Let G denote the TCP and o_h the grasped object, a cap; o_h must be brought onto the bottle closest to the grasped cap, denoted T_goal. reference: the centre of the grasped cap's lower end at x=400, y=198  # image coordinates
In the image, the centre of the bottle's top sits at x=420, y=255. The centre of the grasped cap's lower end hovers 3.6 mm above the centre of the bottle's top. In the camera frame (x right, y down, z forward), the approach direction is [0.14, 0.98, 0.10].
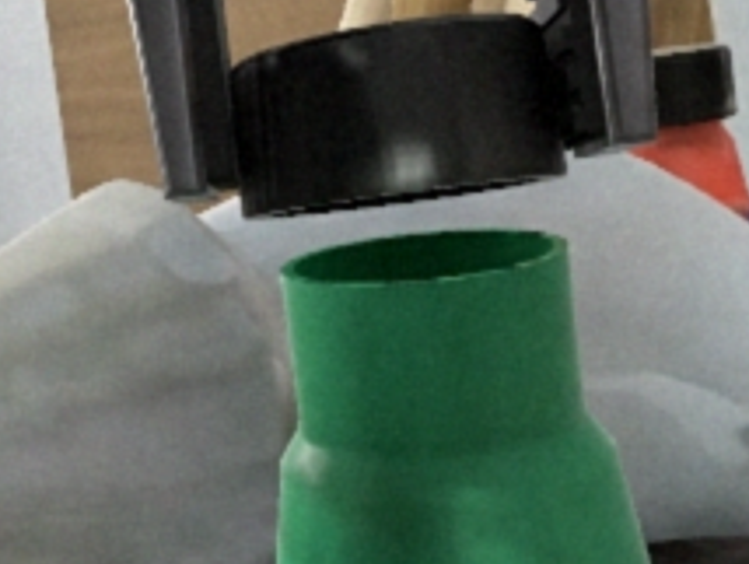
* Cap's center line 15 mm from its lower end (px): x=381, y=67
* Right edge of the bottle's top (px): x=569, y=241
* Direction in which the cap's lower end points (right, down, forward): [0.12, 0.99, -0.08]
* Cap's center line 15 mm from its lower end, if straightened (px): x=385, y=66
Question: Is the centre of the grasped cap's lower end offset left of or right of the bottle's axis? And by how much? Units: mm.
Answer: Left, 1.3 mm
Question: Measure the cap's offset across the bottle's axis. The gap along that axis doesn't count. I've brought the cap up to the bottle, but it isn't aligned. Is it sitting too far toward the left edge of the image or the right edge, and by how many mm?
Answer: The left edge, 1.3 mm
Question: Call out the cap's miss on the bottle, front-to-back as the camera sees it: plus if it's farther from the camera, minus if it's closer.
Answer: +16.5 mm
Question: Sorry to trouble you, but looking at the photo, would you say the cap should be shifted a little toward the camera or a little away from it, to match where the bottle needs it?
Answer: toward
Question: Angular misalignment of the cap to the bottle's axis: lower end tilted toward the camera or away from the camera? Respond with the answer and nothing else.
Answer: Toward
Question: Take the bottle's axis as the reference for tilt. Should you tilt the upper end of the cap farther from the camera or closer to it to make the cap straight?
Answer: closer
